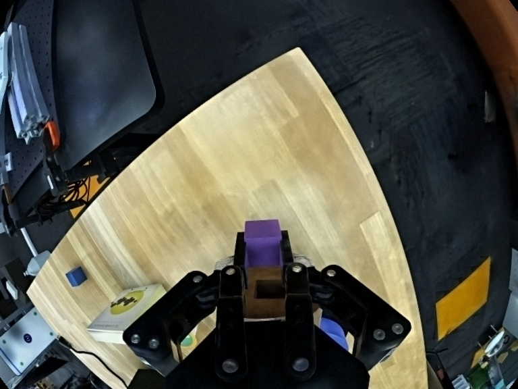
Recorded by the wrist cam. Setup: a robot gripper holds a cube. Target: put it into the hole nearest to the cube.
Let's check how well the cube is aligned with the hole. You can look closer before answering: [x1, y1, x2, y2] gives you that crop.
[220, 220, 330, 330]
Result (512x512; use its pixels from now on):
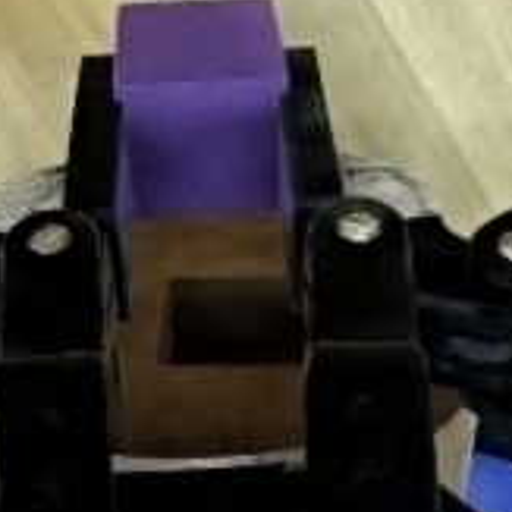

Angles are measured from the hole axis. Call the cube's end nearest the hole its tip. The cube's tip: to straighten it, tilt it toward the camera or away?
Toward, by 9°.

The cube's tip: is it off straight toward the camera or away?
Away, by 9°.

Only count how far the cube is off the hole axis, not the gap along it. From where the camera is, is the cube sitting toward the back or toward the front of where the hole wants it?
front

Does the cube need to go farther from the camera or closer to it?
Farther from the camera, by 4 mm.

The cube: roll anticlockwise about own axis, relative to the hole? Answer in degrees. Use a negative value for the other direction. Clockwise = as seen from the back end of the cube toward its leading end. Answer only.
+5

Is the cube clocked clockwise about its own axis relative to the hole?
No

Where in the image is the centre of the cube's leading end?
(204, 168)

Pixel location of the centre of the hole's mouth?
(236, 319)

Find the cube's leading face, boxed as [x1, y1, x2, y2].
[126, 119, 289, 221]

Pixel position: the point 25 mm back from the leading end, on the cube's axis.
(197, 40)

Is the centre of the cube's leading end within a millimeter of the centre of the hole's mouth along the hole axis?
No

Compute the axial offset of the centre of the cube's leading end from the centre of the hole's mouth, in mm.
35 mm

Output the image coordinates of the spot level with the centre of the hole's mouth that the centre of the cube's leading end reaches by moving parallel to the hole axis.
(211, 333)

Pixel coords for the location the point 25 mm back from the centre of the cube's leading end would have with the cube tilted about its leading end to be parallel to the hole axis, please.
(198, 29)

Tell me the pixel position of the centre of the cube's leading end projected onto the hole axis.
(231, 155)
